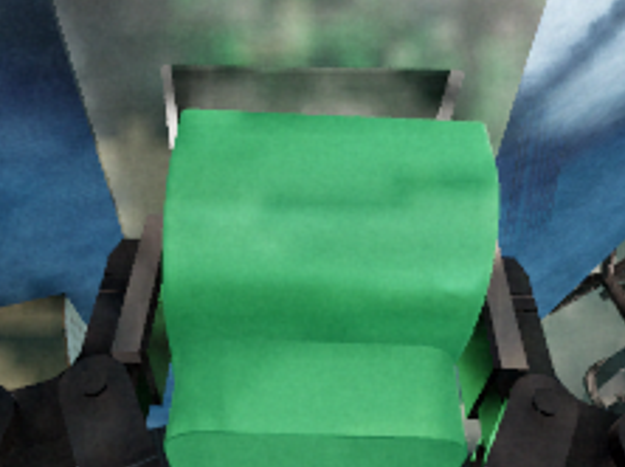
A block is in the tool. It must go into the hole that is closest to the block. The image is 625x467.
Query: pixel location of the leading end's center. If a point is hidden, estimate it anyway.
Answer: (319, 212)
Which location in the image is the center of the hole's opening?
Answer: (304, 174)
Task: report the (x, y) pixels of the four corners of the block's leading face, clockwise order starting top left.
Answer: (168, 104), (484, 119), (429, 290), (196, 282)
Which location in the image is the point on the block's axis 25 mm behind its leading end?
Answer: (319, 293)
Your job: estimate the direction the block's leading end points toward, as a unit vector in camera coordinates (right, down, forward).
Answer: [0.01, -0.76, 0.65]
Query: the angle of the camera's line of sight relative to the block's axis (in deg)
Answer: 47
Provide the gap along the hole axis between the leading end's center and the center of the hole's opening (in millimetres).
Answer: 9.2
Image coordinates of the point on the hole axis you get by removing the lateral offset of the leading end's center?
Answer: (304, 200)
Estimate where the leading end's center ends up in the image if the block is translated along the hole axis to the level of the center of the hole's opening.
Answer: (319, 186)
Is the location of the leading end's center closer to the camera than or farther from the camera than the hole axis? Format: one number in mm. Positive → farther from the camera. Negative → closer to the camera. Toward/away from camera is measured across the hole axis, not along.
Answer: 4.5
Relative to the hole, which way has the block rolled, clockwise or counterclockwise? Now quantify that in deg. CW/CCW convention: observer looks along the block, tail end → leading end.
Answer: 1° clockwise
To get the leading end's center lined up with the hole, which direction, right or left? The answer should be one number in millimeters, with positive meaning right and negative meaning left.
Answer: -3.7
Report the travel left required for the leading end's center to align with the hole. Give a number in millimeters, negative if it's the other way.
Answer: 3.7
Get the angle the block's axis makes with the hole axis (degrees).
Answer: 1
